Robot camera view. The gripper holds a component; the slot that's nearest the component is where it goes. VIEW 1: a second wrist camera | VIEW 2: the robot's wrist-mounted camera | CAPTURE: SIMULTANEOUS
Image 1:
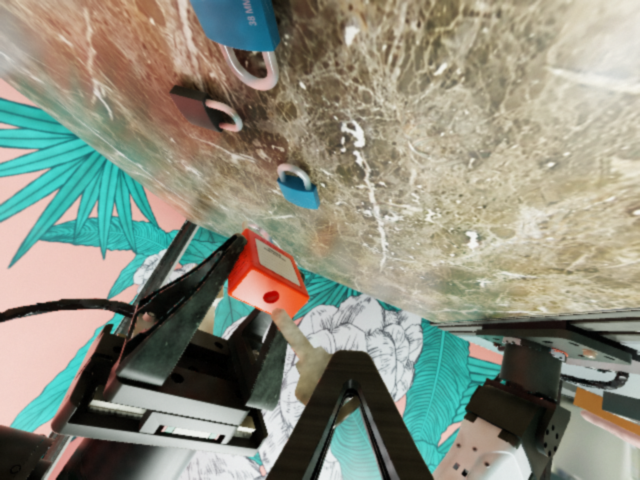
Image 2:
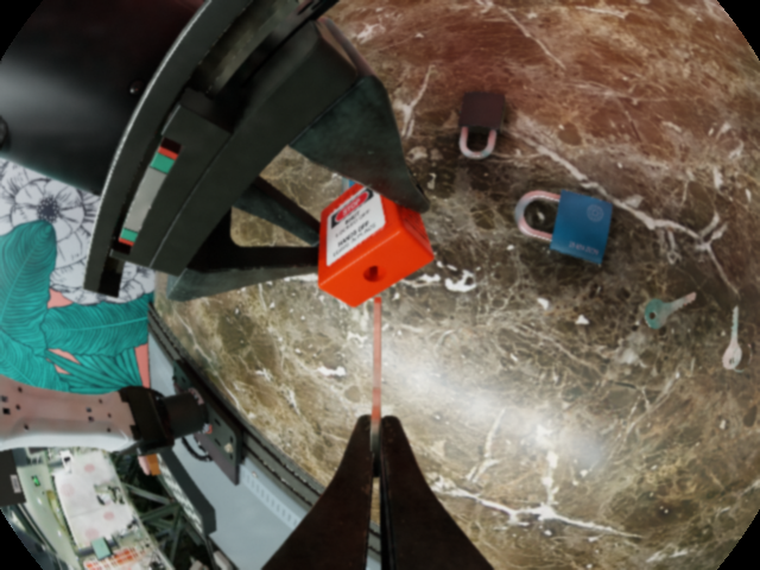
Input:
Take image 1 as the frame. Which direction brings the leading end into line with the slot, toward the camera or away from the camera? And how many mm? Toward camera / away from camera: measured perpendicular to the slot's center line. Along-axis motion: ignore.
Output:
Toward, 0.1 mm
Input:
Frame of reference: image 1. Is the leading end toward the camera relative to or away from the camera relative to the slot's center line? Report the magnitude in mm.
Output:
Away, 0.1 mm
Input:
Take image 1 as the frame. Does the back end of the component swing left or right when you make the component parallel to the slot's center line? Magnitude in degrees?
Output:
Left, 18 deg
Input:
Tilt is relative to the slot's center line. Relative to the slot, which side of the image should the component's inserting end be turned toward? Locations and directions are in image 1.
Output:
Right
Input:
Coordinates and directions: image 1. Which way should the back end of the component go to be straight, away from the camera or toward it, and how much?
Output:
Toward the camera, 6 degrees.
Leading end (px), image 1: (275, 310)
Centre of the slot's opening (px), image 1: (271, 297)
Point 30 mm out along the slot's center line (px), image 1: (280, 341)
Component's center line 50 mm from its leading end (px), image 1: (340, 399)
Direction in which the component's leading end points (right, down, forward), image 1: [-0.57, -0.44, 0.69]
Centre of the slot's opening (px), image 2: (375, 274)
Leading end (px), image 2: (377, 298)
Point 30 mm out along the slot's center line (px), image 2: (385, 351)
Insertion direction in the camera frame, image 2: [-0.11, -0.76, 0.64]
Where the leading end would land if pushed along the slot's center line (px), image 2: (374, 274)
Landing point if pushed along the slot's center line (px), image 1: (272, 297)
